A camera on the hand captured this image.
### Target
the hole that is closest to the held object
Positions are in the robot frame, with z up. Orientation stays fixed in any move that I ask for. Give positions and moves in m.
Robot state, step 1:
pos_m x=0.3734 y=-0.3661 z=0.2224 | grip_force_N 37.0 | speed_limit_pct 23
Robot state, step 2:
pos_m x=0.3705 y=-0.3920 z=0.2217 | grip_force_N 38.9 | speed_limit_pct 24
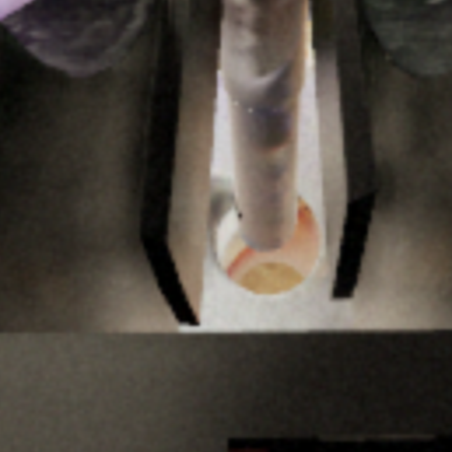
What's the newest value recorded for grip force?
38.9 N
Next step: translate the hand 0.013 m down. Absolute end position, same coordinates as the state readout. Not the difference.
x=0.3705 y=-0.3920 z=0.2087
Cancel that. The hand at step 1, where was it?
x=0.3734 y=-0.3661 z=0.2224
